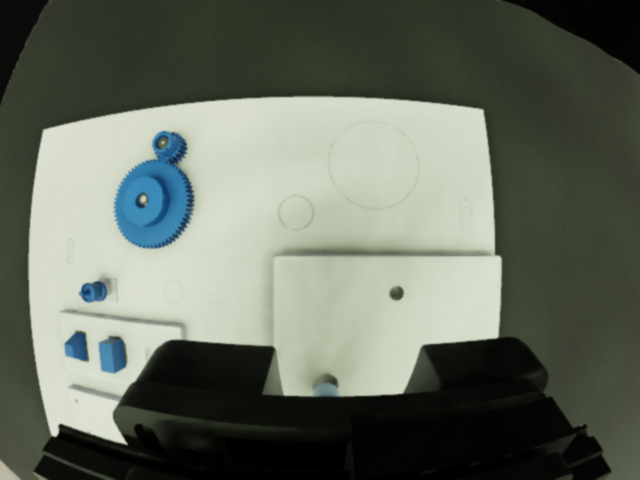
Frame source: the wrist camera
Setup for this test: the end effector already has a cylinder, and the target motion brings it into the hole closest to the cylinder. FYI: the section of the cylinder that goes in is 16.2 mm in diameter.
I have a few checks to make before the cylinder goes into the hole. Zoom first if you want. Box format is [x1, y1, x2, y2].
[280, 340, 380, 440]
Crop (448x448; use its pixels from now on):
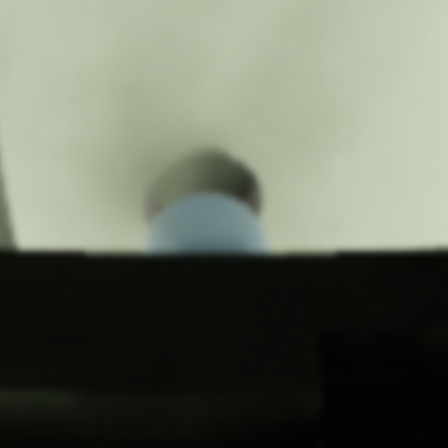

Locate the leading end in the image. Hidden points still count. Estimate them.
(205, 249)

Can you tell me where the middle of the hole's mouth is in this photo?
(201, 203)

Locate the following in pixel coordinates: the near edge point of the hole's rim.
(199, 148)

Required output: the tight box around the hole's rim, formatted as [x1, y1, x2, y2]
[141, 148, 261, 256]

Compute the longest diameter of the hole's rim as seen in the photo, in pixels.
120

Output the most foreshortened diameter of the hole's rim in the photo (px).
106

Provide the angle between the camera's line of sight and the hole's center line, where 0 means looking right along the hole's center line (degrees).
22

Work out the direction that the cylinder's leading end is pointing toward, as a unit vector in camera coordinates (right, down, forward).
[0.00, 0.19, 0.98]

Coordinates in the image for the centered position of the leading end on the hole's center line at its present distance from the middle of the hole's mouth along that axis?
(203, 250)

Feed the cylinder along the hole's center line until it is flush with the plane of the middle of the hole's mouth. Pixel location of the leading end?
(203, 202)
